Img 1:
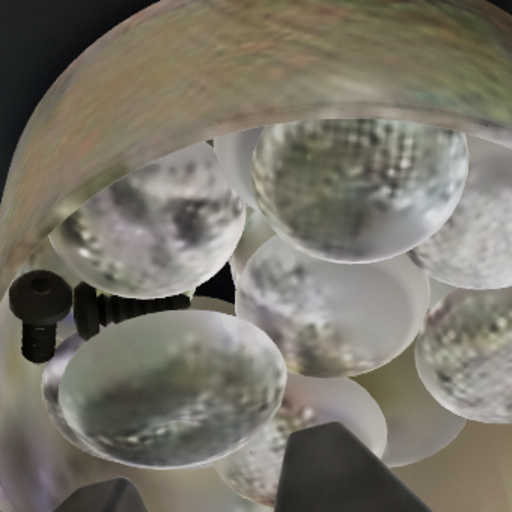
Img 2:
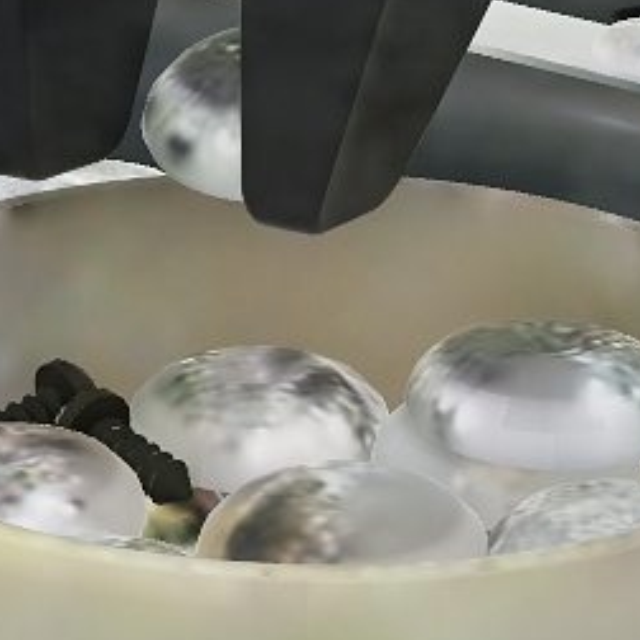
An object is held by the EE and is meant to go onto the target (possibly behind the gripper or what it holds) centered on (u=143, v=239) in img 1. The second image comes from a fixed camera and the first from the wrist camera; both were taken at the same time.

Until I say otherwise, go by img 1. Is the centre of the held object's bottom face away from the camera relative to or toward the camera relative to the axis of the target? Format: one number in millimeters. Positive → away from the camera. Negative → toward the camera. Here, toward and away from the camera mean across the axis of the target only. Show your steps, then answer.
Img 1: leading end at (171, 378), target at (143, 239)
Img 2: leading end at (284, 129), target at (260, 370)
Let g be the gap along the axis, d the offset away from img 1's camera, and s the offset to the right in img 1
s ≈ 2.1 mm
In img 1 it looks 9.5 mm out along the axis: 0.59 g + 0.81 d - 0.01 s = 9.5
In img 2 it looks 13.5 mm out along the axis: 0.93 g - 0.26 d - 0.27 s = 13.5
Solving: g = 15.3 mm, d = 0.6 mm
So: 0.6
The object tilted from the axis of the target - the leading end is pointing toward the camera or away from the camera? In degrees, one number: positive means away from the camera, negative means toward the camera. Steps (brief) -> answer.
If it were straight, the object would be seen about 41° from end-on
It's seen about 55° from end-on
Its tail end leans 55 - 41 = 14° away from the camera, so its leading end points toward the camera
So: -14
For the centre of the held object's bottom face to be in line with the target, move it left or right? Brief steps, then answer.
Leading end at (171, 378), target at (143, 239)
Gap along the axis ≈ 15.3 mm
Pushed straight on, it lands at (171, 246)
Its miss has a component of 27.6 px right
Scale that way ≈ 13.12 px/mm
Offset = 27.6 / 13.12 = 2.1 mm
So: Left
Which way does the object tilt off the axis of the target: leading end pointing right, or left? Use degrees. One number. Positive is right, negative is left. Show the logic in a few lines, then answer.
Leading end at (171, 378)
10 mm back along its center line: (188, 502)
If it were straight, that would be at (171, 480)
The difference has a component of 18.1 px right
At about 15.49 px/mm, that's 18.1 / 15.49 = 1.2 mm
Its tail end leans asin(1.2 / 10) = 7° that way, so its leading end points left
So: -7
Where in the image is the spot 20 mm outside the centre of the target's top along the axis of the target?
(139, 417)
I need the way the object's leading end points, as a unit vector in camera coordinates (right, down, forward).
[-0.10, -0.80, 0.59]
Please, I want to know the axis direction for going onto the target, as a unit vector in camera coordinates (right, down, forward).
[0.02, -0.65, 0.76]
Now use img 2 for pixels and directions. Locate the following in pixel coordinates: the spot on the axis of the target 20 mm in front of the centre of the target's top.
(267, 38)
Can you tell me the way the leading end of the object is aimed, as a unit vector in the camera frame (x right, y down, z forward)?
[0.04, 0.82, 0.57]
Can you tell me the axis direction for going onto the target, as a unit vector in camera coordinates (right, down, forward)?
[-0.04, 0.94, 0.35]
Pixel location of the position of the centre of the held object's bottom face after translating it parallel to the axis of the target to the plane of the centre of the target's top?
(278, 383)
